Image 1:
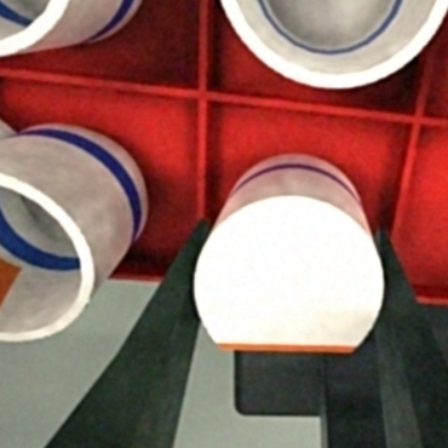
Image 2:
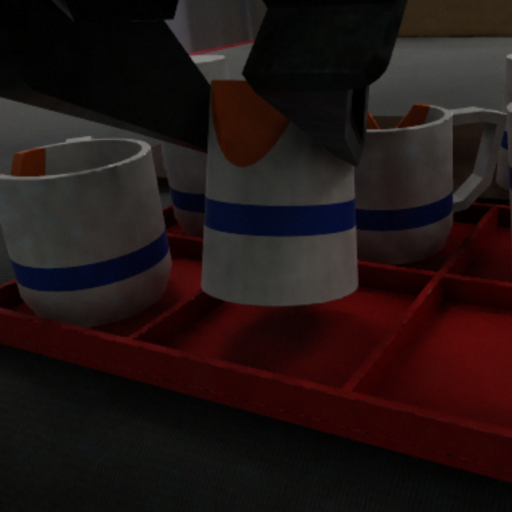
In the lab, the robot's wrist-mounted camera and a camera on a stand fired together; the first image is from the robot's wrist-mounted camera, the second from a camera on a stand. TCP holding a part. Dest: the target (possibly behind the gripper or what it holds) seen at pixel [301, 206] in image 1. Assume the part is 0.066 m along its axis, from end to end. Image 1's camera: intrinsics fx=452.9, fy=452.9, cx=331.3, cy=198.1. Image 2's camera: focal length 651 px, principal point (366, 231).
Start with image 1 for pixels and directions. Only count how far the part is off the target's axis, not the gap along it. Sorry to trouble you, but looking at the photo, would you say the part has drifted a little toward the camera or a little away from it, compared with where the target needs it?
away
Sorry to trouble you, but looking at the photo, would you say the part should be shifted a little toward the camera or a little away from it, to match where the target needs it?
toward
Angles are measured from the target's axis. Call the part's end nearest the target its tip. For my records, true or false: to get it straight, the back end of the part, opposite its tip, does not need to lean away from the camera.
False
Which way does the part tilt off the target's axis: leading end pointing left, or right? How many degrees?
left, 0.1°
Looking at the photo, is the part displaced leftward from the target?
Yes
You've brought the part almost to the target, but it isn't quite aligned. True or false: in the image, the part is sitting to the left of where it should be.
True
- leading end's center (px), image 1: (294, 223)
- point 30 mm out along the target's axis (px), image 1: (300, 242)
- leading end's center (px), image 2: (280, 284)
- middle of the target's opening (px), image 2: (294, 304)
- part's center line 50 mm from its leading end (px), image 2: (281, 133)
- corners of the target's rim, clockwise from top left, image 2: (131, 339), (263, 249), (435, 275), (341, 389)
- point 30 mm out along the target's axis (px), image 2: (285, 223)
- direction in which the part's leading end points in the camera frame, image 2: [-0.03, 0.98, 0.18]
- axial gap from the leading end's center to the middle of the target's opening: 9.1 mm
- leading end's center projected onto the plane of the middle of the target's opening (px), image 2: (283, 308)
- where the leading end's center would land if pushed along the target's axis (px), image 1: (295, 213)
